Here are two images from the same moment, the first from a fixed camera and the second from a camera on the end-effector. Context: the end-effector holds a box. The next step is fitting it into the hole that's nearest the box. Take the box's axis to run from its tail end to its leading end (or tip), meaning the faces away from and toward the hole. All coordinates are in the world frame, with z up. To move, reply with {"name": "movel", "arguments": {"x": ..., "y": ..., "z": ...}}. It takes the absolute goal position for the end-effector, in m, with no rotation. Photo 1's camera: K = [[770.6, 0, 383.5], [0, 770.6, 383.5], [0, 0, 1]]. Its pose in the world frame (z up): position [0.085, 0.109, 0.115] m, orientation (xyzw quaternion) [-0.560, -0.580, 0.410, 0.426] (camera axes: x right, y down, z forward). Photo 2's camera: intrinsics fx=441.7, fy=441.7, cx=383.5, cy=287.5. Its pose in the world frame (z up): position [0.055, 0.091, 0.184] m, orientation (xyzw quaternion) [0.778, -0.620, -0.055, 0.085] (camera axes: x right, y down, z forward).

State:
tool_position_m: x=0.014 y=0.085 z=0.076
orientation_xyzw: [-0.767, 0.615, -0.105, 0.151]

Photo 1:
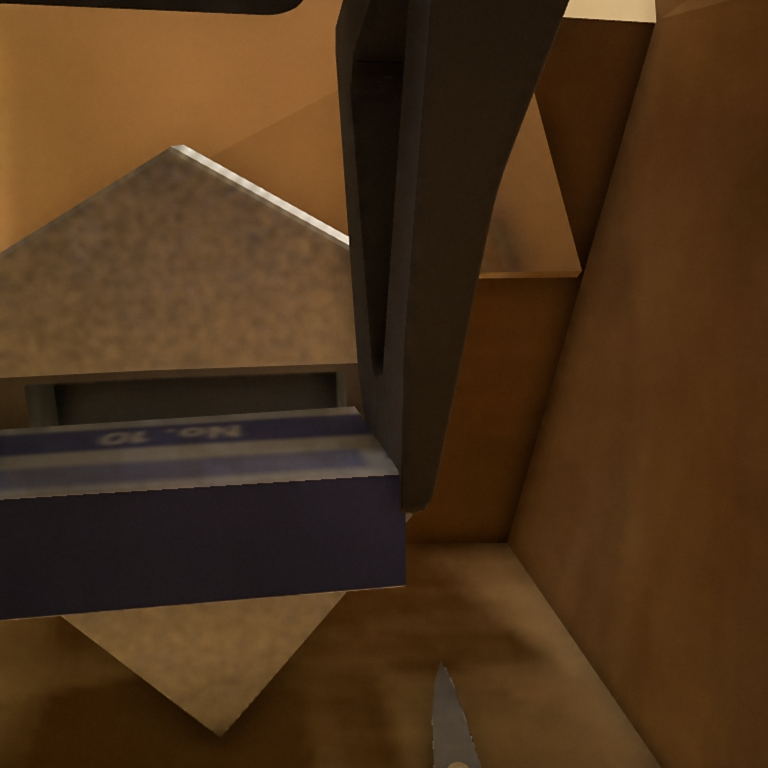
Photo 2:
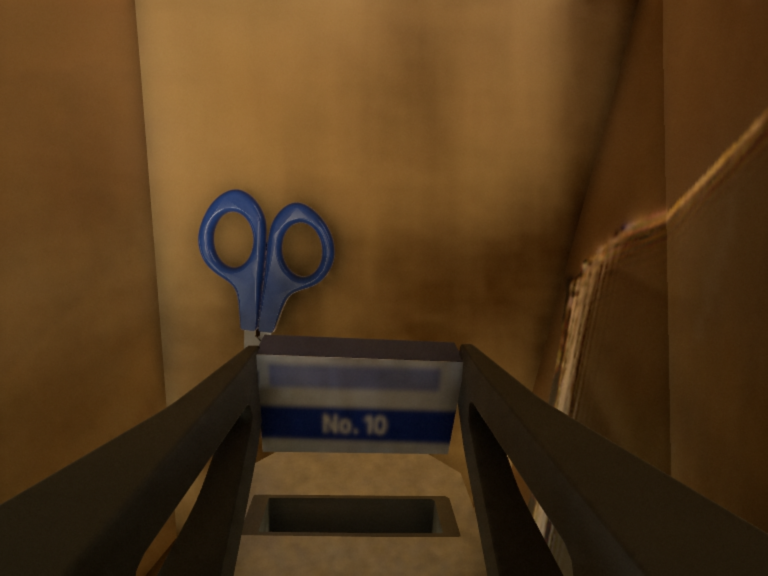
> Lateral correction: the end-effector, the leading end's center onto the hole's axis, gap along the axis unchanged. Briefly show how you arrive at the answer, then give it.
Now at x=0.014 y=0.085 z=0.076
Move by x=0.000 y=0.000 z=-0.003
x: 0.014 + 0.000 = 0.014
y: 0.085 + 0.000 = 0.085
z: 0.076 - 0.003 = 0.073
So: {"name": "movel", "arguments": {"x": 0.014, "y": 0.085, "z": 0.073}}
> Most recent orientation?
[-0.767, 0.615, -0.105, 0.151]
